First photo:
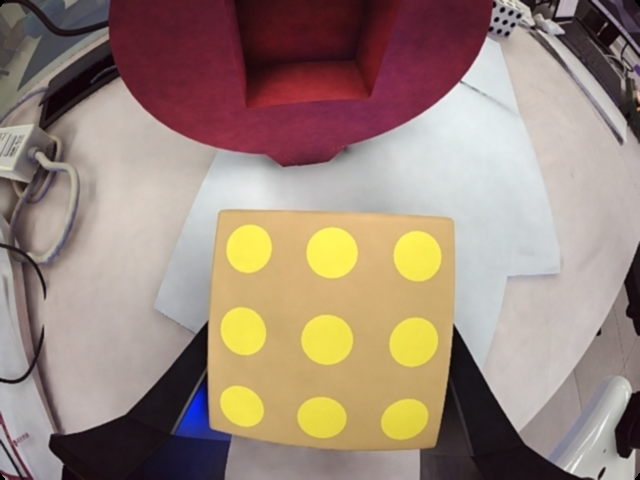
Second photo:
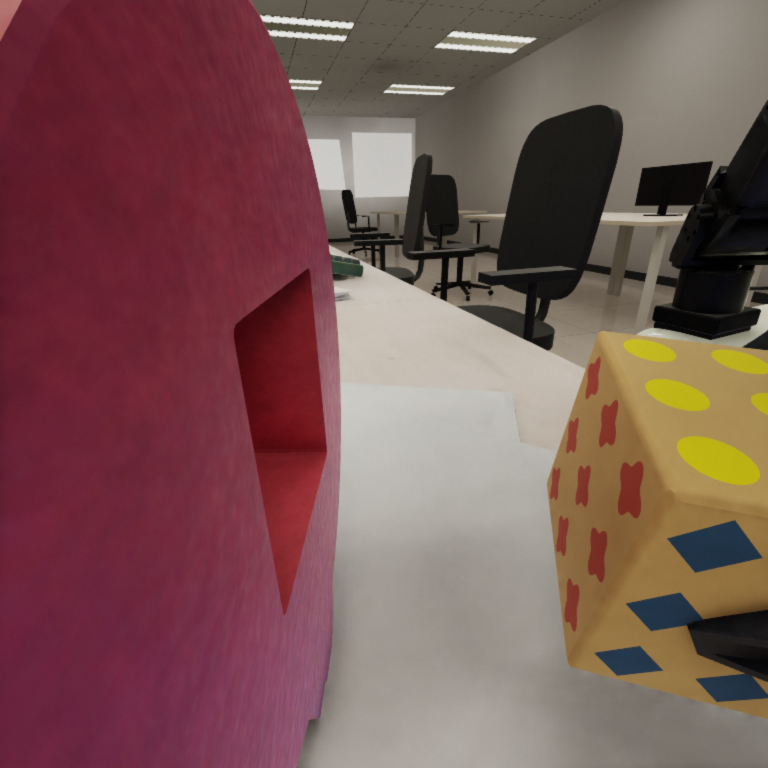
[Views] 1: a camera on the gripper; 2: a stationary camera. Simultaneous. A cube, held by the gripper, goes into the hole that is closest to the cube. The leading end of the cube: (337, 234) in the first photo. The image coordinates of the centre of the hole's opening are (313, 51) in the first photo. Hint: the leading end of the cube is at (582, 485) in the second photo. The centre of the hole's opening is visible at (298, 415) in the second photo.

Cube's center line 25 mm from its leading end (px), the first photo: (333, 311)
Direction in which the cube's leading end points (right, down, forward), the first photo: [0.06, -0.98, 0.17]
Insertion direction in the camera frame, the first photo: [-0.17, -0.96, 0.24]
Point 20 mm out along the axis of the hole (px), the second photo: (385, 414)
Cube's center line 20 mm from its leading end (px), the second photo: (673, 502)
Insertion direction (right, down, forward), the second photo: [-1.00, 0.02, 0.02]
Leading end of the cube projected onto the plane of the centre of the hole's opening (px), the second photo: (306, 488)
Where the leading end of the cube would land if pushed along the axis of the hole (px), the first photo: (307, 86)
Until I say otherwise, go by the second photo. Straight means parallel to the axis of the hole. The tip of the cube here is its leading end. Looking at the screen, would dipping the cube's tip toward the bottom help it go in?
Yes
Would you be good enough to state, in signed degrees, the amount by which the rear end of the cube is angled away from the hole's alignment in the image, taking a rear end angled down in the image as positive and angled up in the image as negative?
+11°
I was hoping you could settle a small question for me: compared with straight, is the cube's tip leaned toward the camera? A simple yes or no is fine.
No
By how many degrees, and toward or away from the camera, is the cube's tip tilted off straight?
8 degrees, away from the camera.
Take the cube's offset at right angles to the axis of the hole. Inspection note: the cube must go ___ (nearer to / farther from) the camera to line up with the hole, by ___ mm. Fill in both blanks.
Nearer to, 9.3 mm
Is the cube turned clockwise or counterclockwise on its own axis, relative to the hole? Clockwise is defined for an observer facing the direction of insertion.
Counterclockwise
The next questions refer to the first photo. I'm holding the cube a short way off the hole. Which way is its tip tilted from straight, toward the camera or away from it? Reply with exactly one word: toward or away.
toward
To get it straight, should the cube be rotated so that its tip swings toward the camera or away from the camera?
Away from the camera
